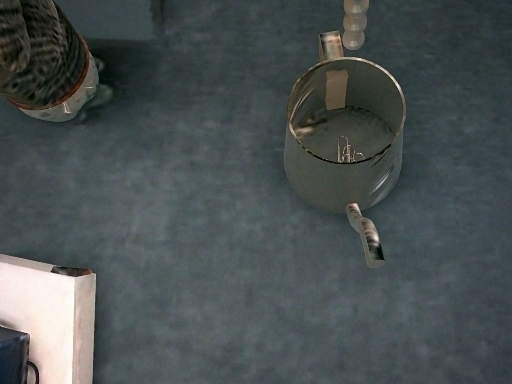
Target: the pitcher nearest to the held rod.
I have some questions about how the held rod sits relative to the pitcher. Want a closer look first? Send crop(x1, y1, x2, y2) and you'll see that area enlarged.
crop(220, 0, 470, 250)
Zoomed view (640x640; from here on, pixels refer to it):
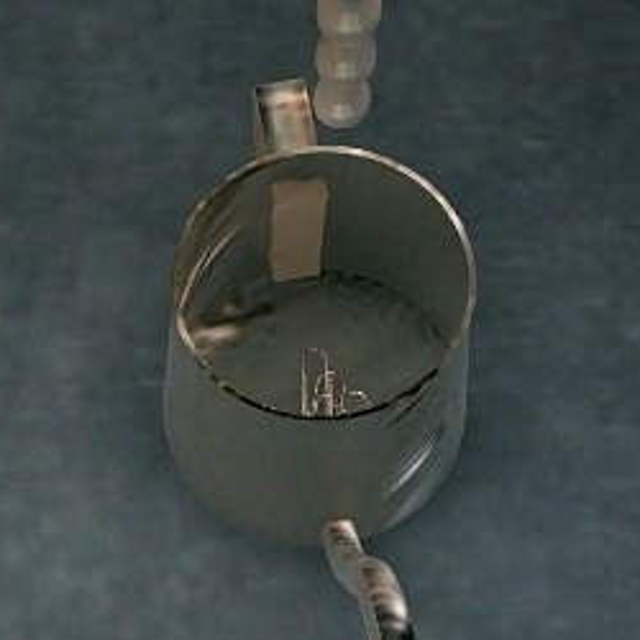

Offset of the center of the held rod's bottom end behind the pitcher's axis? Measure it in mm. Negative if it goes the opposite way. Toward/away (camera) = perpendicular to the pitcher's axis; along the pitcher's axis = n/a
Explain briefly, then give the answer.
Bottom at (341, 104), pitcher at (320, 279)
Gap along the axis ≈ 26.7 mm
Pushed straight in, it lands at (335, 174)
Its miss has a component of 105.9 px away from the viewer
Scale that way ≈ 4.25 px/mm
Offset = 105.9 / 4.25 = 24.9 mm
Final answer: 24.9

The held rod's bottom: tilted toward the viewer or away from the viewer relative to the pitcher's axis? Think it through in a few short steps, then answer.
Bottom at (341, 104)
30 mm back along its center line: (348, 25)
If it were straight, that would be at (348, 8)
The difference has a component of 16.5 px toward the viewer
At about 4.93 px/mm, that's 16.5 / 4.93 = 3.3 mm
Its top leans asin(3.3 / 30) = 6° that way, so its bottom points away from the viewer
Final answer: Away

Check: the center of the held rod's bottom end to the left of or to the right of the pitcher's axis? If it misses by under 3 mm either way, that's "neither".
neither

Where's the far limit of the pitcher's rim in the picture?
(330, 151)

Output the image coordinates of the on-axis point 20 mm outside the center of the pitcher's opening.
(323, 234)

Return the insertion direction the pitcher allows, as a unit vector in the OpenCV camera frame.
[0.13, 0.29, 0.95]

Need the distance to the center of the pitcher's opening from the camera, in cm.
29.0 cm

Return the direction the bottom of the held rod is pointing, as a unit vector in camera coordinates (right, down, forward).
[0.14, 0.18, 0.97]
